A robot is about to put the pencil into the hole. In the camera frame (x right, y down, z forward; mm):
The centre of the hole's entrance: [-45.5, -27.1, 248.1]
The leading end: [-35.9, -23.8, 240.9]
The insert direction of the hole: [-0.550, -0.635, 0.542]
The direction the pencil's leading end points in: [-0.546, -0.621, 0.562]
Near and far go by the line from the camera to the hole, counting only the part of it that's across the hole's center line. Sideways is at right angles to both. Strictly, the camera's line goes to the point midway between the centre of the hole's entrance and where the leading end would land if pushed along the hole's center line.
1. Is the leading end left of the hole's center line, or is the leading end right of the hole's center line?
Right
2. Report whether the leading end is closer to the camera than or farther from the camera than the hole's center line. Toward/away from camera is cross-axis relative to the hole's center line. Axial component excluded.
Closer
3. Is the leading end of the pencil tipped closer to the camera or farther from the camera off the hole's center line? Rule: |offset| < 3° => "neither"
neither
